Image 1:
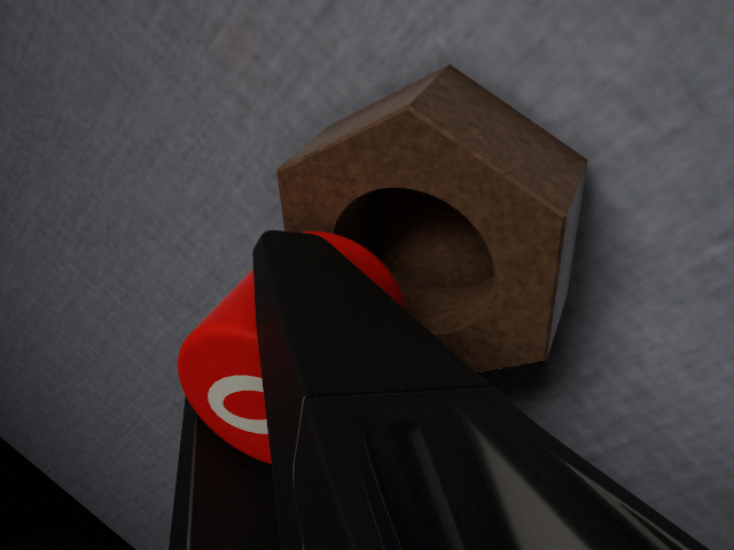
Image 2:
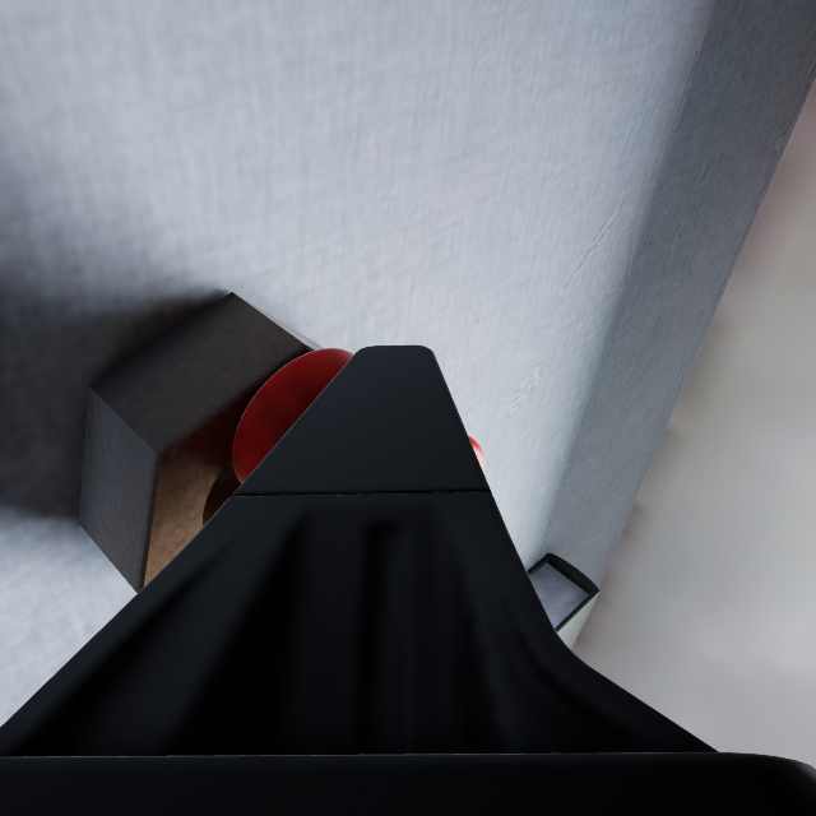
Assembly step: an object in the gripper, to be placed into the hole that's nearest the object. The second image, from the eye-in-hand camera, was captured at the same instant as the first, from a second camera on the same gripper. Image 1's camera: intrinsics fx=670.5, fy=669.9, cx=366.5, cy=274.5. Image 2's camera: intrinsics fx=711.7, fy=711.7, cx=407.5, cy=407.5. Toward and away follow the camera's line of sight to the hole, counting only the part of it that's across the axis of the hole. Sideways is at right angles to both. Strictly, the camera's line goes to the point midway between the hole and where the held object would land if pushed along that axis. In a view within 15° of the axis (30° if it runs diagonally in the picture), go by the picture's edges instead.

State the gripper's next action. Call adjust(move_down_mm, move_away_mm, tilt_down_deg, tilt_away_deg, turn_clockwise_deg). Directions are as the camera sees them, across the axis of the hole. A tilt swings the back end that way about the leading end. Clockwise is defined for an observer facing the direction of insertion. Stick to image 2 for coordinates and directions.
adjust(11.5, 10.8, -1, 0, 0)
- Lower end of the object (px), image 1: [335, 295]
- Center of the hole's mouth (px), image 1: [409, 266]
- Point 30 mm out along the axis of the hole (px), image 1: [333, 379]
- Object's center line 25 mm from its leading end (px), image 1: [267, 386]
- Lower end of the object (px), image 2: [300, 419]
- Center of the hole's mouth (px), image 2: [274, 485]
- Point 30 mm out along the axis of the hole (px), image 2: [391, 590]
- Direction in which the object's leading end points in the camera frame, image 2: [-0.71, -0.51, 0.49]
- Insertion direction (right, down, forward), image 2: [-0.71, -0.51, 0.49]
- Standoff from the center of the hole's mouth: 2 mm
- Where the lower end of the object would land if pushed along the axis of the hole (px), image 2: [291, 412]
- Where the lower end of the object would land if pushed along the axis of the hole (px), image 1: [341, 288]
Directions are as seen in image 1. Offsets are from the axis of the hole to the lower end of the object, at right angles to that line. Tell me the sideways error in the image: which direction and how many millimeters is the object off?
Left, 8 mm
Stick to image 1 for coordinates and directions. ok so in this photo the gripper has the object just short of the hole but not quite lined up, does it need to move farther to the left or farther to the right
farther to the right
